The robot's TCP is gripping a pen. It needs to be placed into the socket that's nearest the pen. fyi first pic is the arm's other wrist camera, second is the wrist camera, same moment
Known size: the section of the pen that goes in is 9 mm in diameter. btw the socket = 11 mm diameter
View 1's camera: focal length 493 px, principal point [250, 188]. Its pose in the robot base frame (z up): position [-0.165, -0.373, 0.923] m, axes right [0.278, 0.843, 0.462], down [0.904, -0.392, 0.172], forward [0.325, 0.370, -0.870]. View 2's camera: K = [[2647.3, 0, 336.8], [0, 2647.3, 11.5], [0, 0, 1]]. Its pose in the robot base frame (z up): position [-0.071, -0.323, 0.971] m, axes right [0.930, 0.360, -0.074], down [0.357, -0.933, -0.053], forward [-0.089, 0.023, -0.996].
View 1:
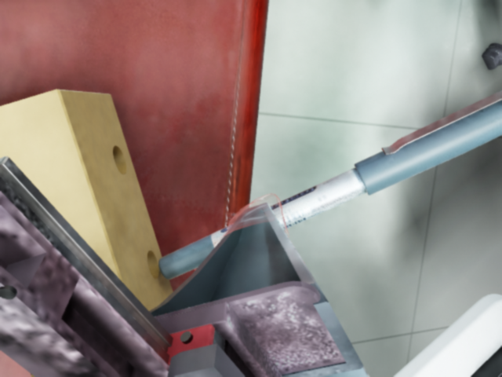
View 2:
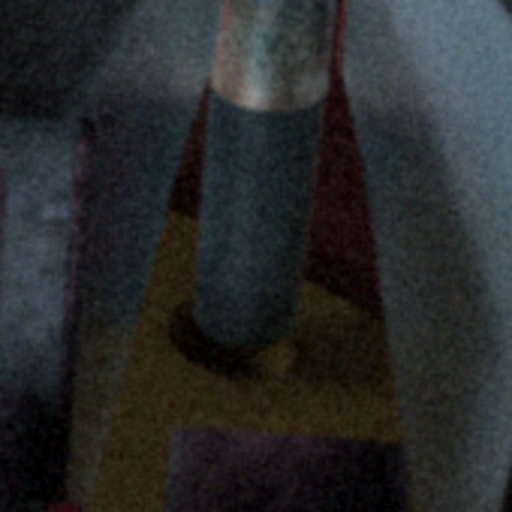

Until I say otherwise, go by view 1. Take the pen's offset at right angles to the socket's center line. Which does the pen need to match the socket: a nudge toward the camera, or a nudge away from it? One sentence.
It needs a nudge away from the camera.
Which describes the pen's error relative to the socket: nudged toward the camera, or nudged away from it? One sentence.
It's nudged toward the camera.
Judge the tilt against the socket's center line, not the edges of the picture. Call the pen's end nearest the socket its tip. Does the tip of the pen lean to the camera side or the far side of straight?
It leans to the far side, by 5.1°.
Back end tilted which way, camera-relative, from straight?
Toward the camera.
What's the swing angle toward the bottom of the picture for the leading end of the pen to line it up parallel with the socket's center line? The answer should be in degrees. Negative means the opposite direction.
-9.4
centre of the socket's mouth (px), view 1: [153, 264]
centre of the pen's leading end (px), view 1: [163, 269]
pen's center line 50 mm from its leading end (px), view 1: [287, 213]
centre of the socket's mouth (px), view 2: [230, 337]
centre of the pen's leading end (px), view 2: [245, 323]
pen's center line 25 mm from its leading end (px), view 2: [271, 52]
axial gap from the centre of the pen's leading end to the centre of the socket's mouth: 5 mm
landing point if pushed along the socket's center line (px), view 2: [230, 366]
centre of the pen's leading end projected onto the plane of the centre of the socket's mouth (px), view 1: [152, 272]
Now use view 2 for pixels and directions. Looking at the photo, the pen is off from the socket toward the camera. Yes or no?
Yes
